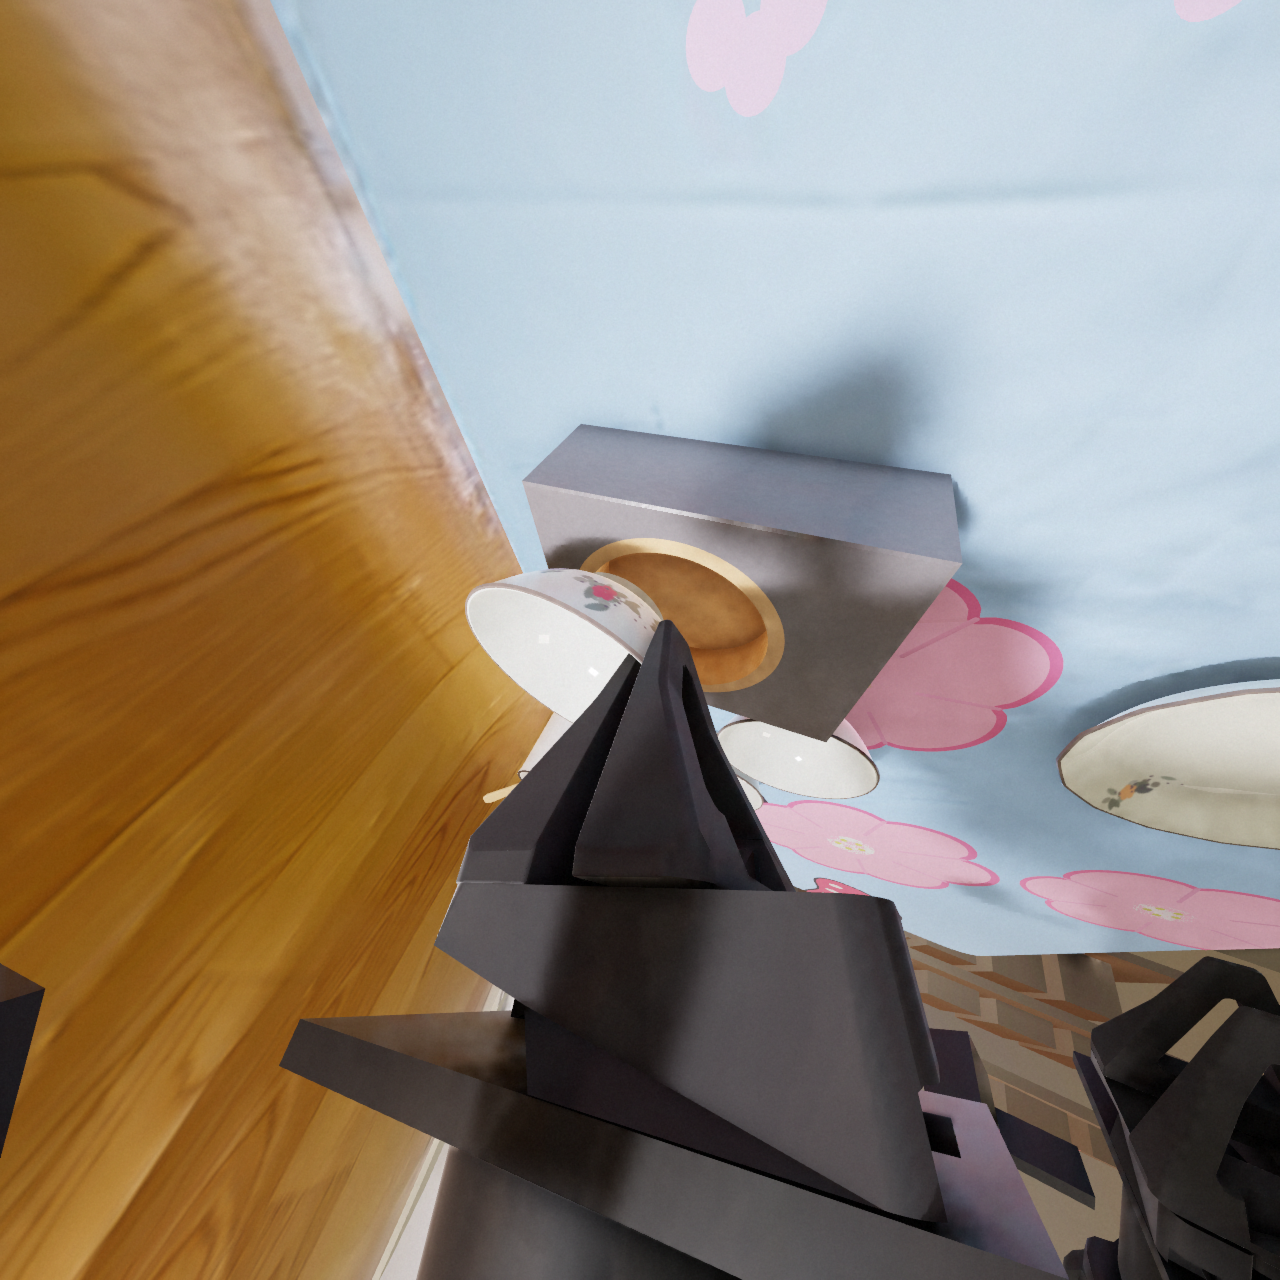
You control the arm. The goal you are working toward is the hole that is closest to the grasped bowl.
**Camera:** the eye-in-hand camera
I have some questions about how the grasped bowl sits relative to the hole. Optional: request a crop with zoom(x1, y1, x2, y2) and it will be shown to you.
zoom(360, 330, 850, 820)
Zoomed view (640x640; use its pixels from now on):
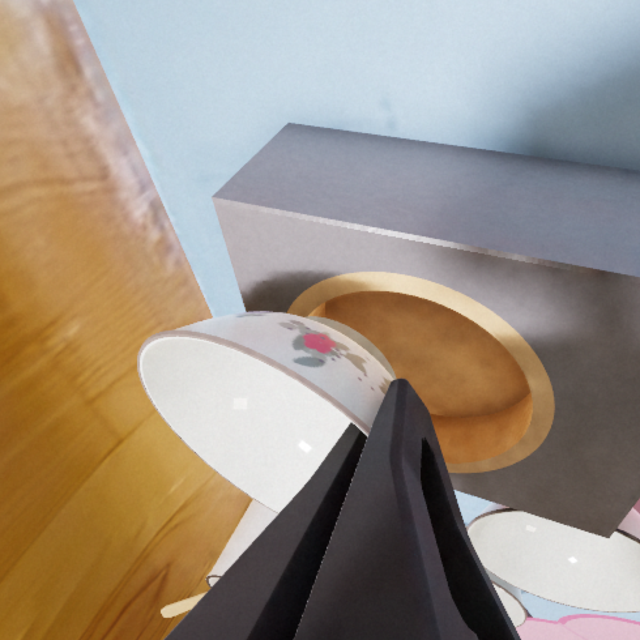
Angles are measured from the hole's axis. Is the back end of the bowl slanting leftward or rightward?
It slants leftward.
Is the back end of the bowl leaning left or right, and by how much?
Left, 5°
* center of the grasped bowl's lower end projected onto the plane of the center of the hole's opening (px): (347, 354)
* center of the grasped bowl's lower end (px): (340, 366)
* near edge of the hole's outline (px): (456, 311)
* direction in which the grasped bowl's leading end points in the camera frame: [0.46, -0.73, 0.51]
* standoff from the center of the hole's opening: 0.6 cm
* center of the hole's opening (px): (407, 389)
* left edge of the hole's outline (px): (299, 334)
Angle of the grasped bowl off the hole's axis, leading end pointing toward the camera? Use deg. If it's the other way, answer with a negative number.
3
